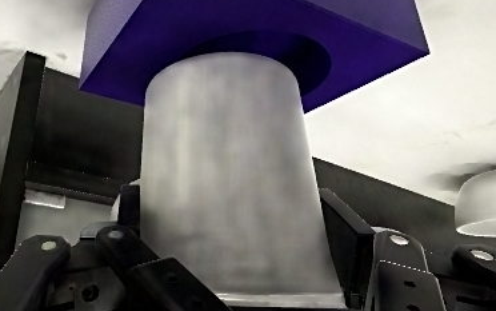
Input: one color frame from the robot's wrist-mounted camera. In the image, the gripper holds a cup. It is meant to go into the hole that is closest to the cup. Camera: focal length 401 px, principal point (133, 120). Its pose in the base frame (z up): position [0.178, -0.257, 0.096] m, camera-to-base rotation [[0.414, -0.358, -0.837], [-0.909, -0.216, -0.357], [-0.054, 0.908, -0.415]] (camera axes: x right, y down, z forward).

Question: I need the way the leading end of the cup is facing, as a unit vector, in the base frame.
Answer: [0.02, 0.04, -1.00]

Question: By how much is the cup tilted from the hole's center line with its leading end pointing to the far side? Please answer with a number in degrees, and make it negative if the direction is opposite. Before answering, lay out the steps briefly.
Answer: Leading end at (218, 86)
50 mm back along its center line: (225, 202)
If it were straight, that would be at (222, 201)
The difference has a component of 1.2 px to the far side
At about 0.63 px/mm, that's 1.2 / 0.63 = 1.9 mm
Its rear end leans asin(1.9 / 50) = 2° that way, so its leading end points to the near side
Final answer: -2

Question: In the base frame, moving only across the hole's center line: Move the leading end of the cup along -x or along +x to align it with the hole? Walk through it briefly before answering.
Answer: Move right ≈ 12.2 mm, along [0.63, -0.78, 0.00]
Move to the far side ≈ 0.2 mm, along [-0.78, -0.63, 0.00]
x: 12.2 × 0.63 + 0.2 × -0.78 = 7.5 mm
Final answer: +x

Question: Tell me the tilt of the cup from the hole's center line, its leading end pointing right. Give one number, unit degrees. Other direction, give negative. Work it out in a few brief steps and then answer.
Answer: Leading end at (218, 86)
50 mm back along its center line: (225, 202)
If it were straight, that would be at (222, 201)
The difference has a component of 2.4 px right
At about 2.67 px/mm, that's 2.4 / 2.67 = 0.9 mm
Its rear end leans asin(0.9 / 50) = 1° that way, so its leading end points left
Final answer: -1

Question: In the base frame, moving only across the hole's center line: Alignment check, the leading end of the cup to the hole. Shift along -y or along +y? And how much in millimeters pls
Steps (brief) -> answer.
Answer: Move right ≈ 12.2 mm, along [0.63, -0.78, 0.00]
Move to the far side ≈ 0.2 mm, along [-0.78, -0.63, 0.00]
y: 12.2 × -0.78 + 0.2 × -0.63 = -9.6 mm
Final answer: -y, 9.6 mm

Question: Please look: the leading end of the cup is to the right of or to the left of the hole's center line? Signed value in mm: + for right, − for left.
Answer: -12.2

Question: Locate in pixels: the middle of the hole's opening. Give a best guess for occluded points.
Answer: (247, 77)

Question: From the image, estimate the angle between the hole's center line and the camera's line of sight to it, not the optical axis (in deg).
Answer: 60°

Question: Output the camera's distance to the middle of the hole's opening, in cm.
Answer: 18.0 cm

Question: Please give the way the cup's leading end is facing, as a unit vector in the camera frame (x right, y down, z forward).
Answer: [0.03, -0.92, 0.38]

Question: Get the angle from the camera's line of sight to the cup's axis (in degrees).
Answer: 63°

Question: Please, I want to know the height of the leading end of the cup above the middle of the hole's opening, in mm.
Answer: 3.5 mm

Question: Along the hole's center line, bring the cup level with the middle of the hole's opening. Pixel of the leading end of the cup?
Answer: (218, 79)
